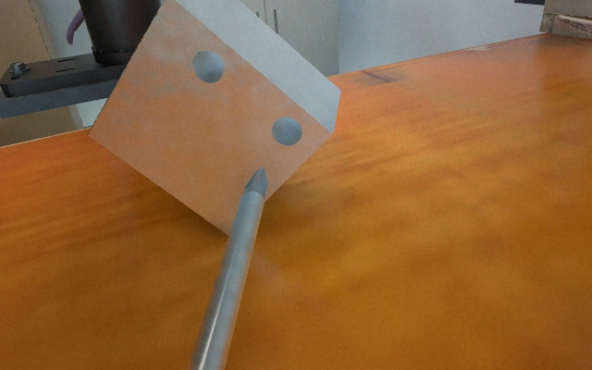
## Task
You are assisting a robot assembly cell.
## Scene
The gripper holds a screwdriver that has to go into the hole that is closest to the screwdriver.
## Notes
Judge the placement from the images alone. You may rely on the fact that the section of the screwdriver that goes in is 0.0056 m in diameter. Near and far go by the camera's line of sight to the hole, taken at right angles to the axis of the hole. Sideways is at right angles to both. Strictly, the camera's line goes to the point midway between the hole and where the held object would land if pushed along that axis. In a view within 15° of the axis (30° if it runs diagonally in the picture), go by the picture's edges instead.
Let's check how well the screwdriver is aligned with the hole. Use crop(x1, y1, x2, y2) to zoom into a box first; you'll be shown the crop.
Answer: crop(170, 90, 330, 250)
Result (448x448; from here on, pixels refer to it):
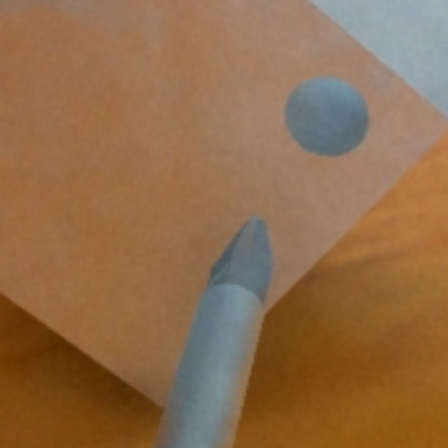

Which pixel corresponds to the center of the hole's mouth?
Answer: [326, 117]

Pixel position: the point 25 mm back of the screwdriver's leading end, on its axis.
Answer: [202, 410]

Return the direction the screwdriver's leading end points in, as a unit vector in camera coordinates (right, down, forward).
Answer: [0.09, -0.60, 0.79]

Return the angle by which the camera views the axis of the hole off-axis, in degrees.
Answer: 26°

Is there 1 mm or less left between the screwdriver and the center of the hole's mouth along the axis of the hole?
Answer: No

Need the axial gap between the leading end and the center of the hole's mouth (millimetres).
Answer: 26 mm

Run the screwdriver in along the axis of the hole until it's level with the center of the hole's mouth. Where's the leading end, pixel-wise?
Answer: [305, 111]

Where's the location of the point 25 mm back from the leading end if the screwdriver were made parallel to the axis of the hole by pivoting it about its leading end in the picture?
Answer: [181, 382]

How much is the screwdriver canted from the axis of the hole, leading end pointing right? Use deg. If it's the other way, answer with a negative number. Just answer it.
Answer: -5

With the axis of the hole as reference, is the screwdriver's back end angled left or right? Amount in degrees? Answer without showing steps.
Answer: Right, 5°

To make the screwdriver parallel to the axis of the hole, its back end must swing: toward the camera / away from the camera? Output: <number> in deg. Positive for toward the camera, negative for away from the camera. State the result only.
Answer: 4

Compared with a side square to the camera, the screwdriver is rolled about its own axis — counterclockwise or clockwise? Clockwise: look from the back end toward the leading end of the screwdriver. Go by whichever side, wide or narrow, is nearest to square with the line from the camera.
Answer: Clockwise
